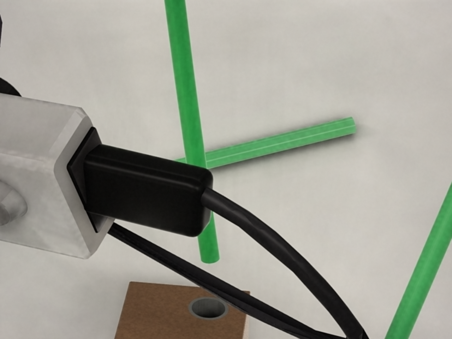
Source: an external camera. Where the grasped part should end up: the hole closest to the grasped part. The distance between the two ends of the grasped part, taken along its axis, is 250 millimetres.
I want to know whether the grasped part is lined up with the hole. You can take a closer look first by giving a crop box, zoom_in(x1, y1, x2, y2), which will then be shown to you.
zoom_in(140, 229, 250, 339)
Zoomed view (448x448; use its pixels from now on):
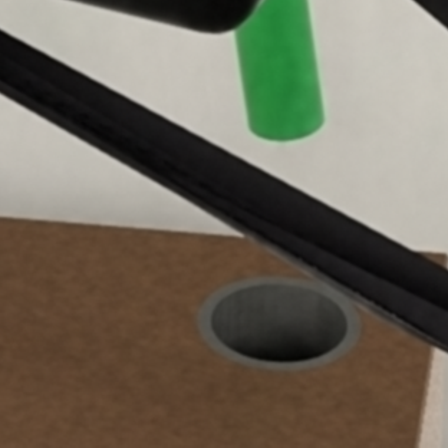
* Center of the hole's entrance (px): (279, 323)
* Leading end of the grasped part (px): (286, 119)
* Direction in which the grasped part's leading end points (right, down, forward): [0.10, 0.86, 0.50]
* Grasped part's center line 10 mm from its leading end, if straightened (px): (288, 31)
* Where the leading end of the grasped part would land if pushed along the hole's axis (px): (280, 309)

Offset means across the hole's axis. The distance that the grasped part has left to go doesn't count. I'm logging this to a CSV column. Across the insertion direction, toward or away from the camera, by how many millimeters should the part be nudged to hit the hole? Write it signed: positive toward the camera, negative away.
2.3

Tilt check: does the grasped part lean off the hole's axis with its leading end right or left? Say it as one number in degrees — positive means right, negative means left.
7

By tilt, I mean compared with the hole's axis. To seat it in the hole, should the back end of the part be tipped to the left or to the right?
right

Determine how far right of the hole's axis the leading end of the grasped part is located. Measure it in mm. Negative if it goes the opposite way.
0.1
